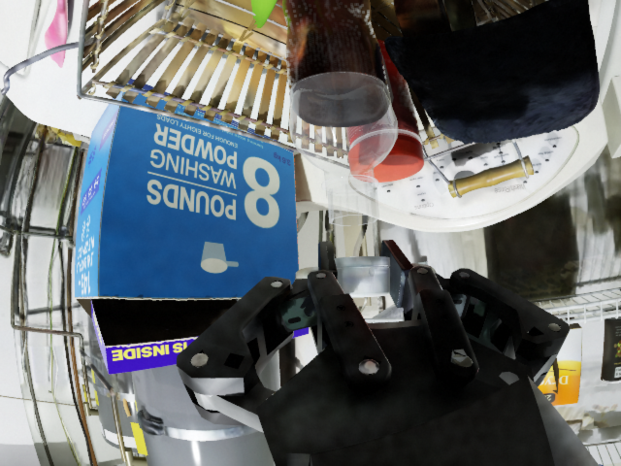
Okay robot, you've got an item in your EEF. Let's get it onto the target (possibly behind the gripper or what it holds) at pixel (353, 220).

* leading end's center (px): [360, 258]
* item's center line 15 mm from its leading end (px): [361, 287]
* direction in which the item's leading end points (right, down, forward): [-0.01, -0.99, 0.17]
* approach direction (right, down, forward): [-0.03, -0.98, 0.19]
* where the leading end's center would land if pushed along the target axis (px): [358, 223]
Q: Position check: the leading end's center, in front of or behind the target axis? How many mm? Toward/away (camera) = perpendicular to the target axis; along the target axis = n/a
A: Can't tell exactly from this view: somewhere between 2.0 mm behind and 12.0 mm behind. A closer look or another angle would help.
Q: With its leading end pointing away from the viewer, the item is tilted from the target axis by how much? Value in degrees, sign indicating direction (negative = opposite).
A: -1
